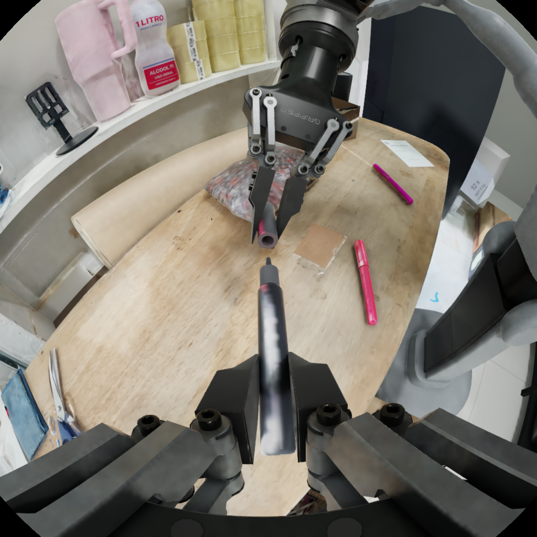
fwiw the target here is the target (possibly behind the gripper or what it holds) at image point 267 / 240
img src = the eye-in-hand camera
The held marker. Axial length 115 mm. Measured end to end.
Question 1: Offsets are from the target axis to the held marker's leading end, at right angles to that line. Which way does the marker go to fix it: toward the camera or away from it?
Away from the camera, 4.5 mm.

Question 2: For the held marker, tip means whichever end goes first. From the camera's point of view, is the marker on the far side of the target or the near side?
The near side

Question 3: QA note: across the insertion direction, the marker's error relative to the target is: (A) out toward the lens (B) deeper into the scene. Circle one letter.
A
